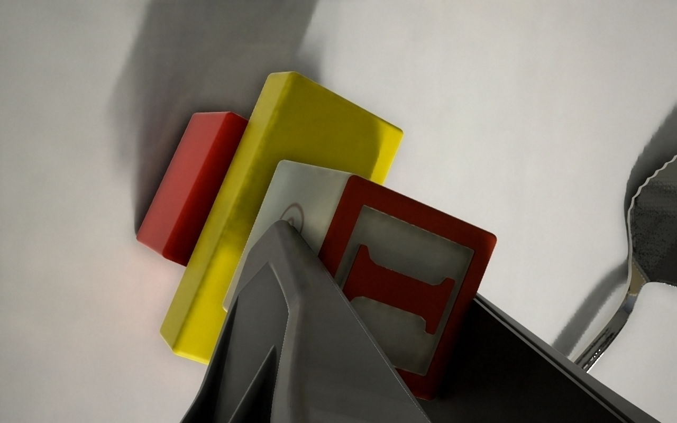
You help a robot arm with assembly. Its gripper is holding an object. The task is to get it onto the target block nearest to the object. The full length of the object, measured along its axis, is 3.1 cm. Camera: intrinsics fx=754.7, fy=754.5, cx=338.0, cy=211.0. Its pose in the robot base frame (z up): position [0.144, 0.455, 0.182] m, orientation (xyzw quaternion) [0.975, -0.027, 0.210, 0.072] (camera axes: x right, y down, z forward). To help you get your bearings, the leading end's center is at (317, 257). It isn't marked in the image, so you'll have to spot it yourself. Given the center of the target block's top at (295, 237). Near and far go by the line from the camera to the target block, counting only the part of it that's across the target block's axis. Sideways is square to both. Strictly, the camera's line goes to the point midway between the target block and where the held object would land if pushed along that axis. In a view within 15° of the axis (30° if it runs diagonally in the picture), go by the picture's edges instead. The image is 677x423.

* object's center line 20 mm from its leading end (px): (364, 281)
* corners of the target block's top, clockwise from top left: (292, 70), (408, 131), (298, 394), (170, 354)
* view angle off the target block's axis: 23°
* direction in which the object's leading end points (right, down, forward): [-0.42, -0.15, 0.90]
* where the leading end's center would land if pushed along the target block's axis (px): (300, 248)
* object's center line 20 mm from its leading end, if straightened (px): (364, 279)
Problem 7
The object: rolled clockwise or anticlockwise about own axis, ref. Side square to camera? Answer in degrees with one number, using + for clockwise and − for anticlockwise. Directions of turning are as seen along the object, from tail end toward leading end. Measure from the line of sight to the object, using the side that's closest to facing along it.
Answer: -7
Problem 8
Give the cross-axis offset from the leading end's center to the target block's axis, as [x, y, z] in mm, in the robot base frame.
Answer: [-1.0, 2.5, 0.0]
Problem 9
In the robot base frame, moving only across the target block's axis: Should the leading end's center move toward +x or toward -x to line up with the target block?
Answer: -x
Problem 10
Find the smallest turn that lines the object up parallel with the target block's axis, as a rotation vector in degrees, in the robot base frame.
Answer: [-1, 0, 0]
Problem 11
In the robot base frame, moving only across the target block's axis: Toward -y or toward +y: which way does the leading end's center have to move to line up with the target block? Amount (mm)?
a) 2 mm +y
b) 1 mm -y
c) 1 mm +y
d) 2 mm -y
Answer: a
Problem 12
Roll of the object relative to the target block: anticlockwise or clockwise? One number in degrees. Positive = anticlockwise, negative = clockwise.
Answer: 2
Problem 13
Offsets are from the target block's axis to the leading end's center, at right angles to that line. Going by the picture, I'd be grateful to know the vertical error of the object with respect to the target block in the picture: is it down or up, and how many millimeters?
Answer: Down, 2 mm
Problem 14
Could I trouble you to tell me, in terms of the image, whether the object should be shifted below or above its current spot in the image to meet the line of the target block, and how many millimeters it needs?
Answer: Above, 2 mm
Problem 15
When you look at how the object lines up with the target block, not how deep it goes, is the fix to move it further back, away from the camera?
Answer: No
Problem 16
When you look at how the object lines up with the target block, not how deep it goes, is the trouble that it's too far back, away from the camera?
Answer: Yes
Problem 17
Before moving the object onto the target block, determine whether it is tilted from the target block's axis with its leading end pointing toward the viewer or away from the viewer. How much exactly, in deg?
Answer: 1° toward
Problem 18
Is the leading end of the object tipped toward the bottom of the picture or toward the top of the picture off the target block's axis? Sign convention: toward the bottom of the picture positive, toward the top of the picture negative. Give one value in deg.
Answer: -1
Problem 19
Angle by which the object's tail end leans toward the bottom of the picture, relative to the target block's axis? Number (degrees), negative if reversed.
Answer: 1
